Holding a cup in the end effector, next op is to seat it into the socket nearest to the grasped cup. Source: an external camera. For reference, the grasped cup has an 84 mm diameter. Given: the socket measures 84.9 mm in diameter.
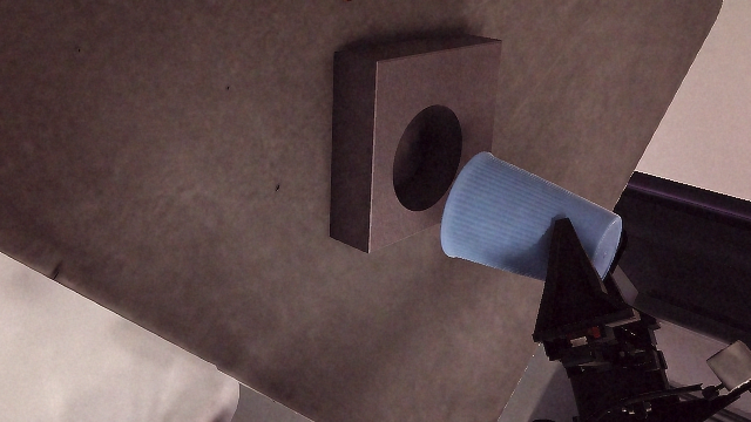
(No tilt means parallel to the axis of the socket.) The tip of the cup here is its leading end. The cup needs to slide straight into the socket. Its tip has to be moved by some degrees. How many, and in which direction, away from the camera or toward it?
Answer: 8 degrees, away from the camera.
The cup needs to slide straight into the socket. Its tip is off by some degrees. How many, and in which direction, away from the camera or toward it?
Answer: 8 degrees, toward the camera.
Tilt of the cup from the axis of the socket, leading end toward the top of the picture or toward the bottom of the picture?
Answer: up
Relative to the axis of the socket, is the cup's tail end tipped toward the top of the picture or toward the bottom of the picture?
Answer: down
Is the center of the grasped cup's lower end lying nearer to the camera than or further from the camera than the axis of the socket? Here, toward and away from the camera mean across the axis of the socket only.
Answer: further
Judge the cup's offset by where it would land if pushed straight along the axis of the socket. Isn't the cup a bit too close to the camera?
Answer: No
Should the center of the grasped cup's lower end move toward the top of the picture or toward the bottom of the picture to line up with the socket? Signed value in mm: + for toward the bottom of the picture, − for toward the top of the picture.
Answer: -23.8
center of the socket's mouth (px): (429, 158)
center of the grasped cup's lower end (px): (468, 204)
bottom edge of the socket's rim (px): (411, 210)
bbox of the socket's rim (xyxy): [392, 104, 461, 211]
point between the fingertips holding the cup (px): (570, 229)
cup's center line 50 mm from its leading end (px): (528, 226)
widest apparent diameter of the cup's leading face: 111 px
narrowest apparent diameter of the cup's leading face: 44 px
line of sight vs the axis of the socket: 54 deg
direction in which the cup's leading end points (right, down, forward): [-0.81, -0.33, 0.49]
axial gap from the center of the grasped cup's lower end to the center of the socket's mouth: 40.4 mm
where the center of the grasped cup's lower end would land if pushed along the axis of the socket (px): (427, 190)
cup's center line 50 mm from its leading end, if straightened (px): (525, 223)
